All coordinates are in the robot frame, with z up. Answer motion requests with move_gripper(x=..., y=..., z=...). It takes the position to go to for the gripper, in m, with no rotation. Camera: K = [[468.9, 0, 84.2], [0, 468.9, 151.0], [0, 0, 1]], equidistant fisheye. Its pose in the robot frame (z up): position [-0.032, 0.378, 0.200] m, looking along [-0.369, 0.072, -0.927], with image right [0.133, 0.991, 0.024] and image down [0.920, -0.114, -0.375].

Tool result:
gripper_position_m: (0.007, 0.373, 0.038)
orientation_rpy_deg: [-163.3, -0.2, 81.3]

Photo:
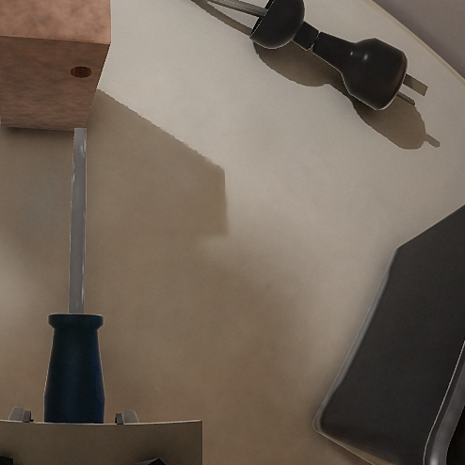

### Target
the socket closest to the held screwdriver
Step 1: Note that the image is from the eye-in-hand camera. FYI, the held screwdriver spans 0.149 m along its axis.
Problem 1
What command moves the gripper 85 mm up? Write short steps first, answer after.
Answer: Now at (0.007, 0.373, 0.038)
Move by (0.000, 0.000, 0.085)
x: 0.007 + 0.000 = 0.007
y: 0.373 + 0.000 = 0.373
z: 0.038 + 0.085 = 0.123
So: move_gripper(x=0.007, y=0.373, z=0.123)
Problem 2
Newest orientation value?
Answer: [-163.3, -0.2, 81.3]
